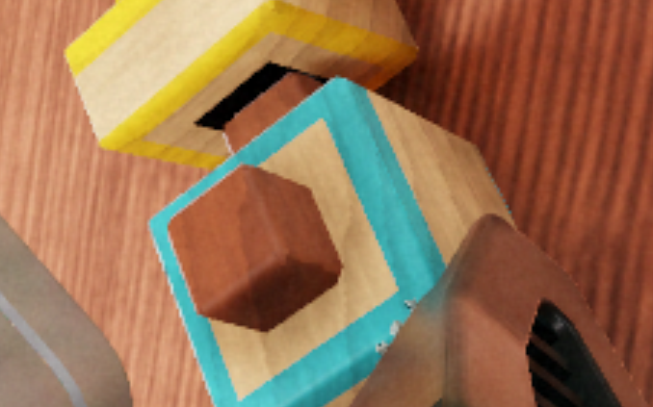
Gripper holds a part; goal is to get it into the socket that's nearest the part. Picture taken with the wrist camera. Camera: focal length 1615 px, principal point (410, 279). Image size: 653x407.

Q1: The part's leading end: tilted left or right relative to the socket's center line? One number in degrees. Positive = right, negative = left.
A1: 0.2
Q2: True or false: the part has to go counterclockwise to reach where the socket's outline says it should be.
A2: True.
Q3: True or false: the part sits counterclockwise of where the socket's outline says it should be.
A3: False.
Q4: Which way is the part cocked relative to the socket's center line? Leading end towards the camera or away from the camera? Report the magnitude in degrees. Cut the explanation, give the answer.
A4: 4.8 degrees away
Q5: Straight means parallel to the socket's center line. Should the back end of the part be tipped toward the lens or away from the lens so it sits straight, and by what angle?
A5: Away from the lens, 4.8°
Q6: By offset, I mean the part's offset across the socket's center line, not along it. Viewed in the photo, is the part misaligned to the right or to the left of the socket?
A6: Right
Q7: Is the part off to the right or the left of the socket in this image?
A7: The right
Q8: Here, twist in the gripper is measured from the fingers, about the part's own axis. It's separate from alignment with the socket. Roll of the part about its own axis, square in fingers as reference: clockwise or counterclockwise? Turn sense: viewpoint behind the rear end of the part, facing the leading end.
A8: clockwise
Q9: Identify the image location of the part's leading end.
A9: (284, 107)
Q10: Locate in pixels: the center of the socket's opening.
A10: (265, 103)
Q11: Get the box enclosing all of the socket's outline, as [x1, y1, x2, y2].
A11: [191, 61, 338, 141]
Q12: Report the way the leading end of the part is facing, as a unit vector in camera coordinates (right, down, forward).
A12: [-0.37, -0.83, 0.42]
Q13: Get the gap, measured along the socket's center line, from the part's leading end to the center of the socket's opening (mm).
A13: 1.8
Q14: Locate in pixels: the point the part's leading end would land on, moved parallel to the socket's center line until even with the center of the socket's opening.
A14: (279, 96)
